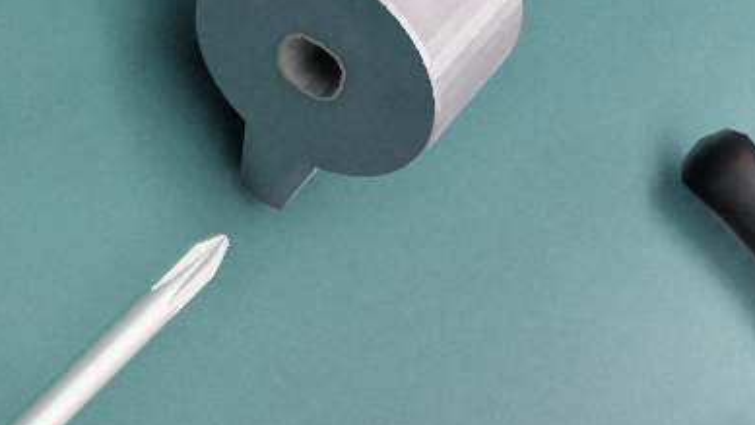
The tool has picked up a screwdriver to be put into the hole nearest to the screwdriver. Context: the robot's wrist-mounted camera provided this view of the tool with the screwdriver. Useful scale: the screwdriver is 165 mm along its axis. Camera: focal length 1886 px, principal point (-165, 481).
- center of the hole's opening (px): (310, 67)
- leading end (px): (223, 238)
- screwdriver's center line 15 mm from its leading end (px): (132, 328)
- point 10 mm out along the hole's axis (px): (262, 120)
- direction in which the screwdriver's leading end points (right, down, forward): [0.70, -0.68, 0.23]
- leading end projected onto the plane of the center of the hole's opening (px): (377, 66)
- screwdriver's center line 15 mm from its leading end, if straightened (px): (142, 329)
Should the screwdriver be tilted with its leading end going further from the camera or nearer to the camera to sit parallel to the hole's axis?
further
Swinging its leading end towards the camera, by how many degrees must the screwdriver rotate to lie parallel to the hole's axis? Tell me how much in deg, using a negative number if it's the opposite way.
-6.1
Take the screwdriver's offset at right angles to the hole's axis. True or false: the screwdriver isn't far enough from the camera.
True
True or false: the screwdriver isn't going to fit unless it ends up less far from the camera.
False
